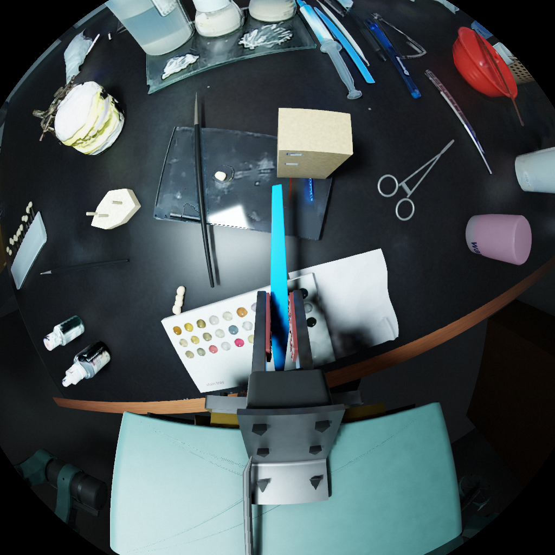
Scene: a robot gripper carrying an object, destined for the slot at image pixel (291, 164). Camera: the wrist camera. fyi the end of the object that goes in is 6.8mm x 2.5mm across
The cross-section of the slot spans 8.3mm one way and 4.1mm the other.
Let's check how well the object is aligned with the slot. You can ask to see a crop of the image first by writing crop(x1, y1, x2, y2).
crop(240, 150, 340, 250)
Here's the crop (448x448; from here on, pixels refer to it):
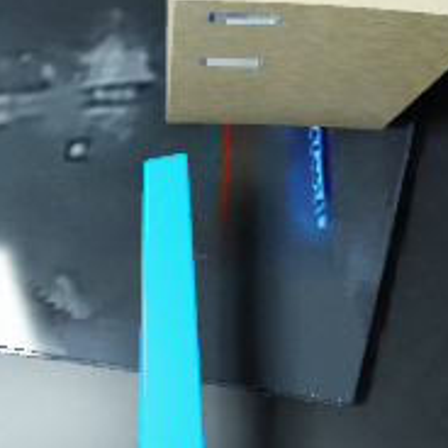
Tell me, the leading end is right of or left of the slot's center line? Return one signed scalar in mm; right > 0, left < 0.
-9.1
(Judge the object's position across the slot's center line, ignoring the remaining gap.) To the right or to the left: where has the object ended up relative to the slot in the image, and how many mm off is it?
To the left, 9.1 mm
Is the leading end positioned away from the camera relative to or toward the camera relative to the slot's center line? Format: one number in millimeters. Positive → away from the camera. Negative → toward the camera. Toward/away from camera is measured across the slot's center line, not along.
1.5
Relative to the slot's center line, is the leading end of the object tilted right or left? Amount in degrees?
Left, 1°
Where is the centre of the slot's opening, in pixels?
(231,62)
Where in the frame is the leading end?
(165,154)
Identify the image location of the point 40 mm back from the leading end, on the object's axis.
(171,438)
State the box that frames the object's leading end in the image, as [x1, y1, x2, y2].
[143, 152, 187, 156]
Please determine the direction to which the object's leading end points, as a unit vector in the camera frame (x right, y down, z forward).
[-0.02, -0.98, -0.22]
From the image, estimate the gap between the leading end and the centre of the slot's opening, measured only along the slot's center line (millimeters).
13.3 mm
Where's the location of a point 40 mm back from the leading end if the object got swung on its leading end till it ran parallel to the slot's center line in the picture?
(165,438)
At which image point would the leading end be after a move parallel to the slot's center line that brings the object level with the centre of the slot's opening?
(166,65)
